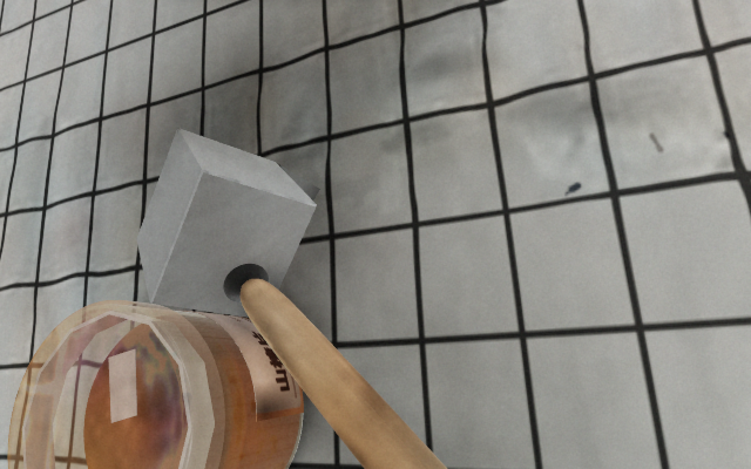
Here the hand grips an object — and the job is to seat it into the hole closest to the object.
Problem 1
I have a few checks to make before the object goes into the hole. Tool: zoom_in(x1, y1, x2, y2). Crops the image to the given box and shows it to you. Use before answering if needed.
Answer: zoom_in(210, 220, 410, 420)
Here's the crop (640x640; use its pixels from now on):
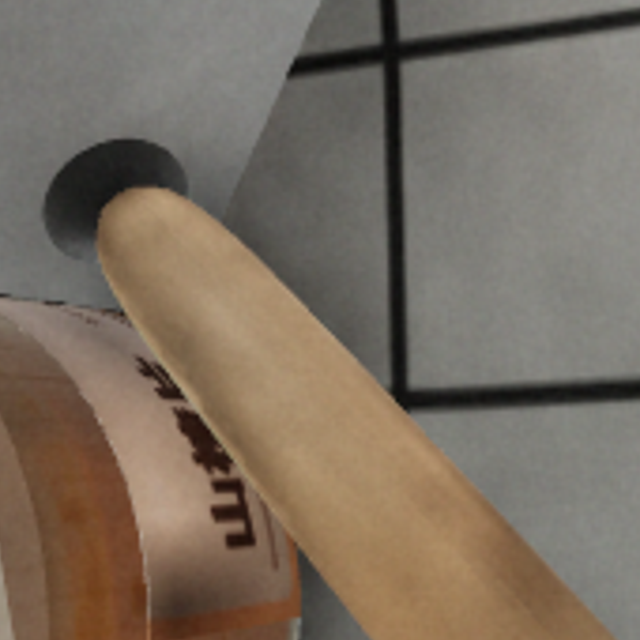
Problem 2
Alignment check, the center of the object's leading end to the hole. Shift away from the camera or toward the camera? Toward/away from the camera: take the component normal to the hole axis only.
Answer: away
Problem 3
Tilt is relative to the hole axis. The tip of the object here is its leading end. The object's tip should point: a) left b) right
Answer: b
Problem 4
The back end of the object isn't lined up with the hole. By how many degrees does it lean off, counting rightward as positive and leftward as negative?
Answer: +10°
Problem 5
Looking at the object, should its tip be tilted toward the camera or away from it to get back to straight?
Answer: away
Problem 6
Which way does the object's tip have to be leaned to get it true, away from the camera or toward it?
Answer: Away
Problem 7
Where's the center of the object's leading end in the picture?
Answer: (126, 211)
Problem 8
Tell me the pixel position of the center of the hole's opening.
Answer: (116, 202)
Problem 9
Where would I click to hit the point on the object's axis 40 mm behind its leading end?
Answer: (366, 493)
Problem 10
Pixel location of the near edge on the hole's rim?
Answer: (88, 147)
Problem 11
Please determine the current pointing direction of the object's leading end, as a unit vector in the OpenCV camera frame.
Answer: [-0.65, -0.56, 0.51]
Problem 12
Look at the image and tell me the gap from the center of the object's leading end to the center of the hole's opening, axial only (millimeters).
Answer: 3.3 mm
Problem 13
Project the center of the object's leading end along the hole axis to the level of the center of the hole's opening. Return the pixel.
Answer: (117, 194)
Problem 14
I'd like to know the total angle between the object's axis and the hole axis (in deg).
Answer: 20 degrees
